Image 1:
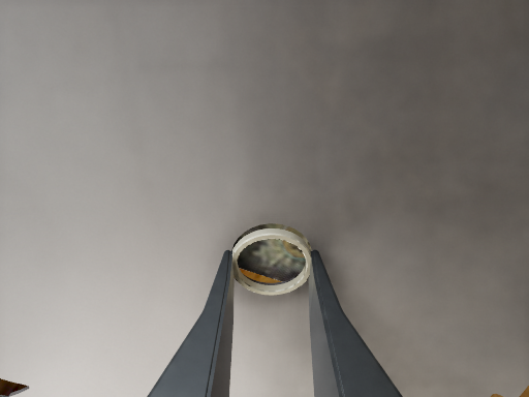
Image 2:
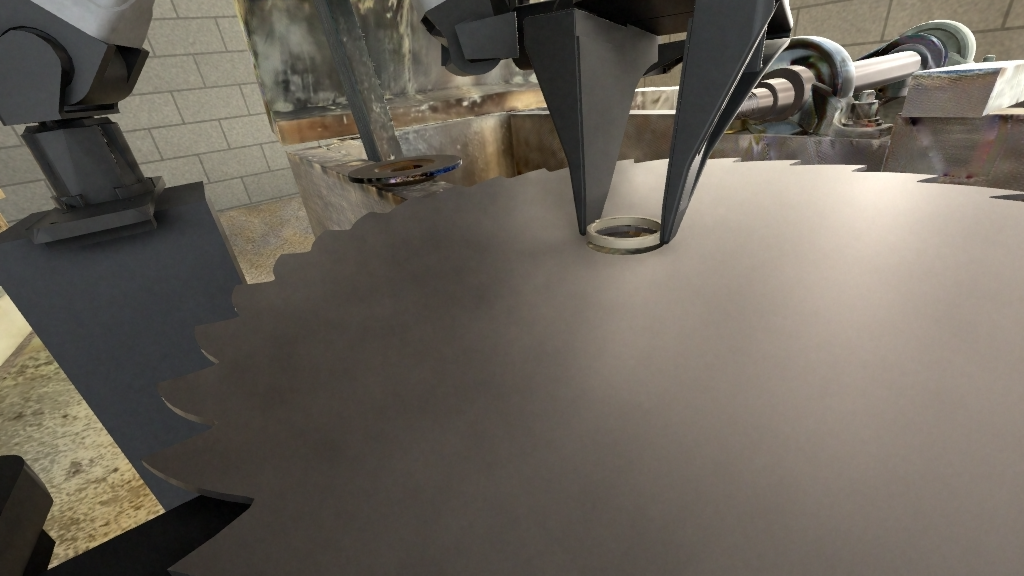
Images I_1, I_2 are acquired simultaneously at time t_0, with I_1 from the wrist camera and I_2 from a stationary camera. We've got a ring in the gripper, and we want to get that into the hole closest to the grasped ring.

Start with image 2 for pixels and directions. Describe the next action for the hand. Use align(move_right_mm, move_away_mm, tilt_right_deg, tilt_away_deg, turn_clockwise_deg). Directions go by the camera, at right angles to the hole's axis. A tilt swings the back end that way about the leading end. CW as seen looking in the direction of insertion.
align(-0.2, -0.2, -1, -2, 0)
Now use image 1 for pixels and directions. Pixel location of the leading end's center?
(271, 260)
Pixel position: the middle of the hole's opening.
(271, 256)
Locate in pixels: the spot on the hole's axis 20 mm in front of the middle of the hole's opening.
(272, 295)
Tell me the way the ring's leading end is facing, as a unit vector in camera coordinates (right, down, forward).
[0.00, -0.55, 0.84]
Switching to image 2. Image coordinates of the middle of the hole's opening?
(625, 239)
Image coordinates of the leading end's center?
(625, 235)
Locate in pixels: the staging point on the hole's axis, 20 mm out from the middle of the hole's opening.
(625, 188)
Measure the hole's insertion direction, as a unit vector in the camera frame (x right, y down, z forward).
[0.11, 0.89, 0.45]
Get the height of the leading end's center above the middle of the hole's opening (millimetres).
2
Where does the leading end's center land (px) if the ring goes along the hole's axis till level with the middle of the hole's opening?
(625, 239)
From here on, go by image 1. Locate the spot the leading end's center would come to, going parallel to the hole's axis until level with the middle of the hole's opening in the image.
(271, 257)
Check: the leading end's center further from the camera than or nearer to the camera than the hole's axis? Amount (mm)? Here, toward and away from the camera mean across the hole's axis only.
0 mm
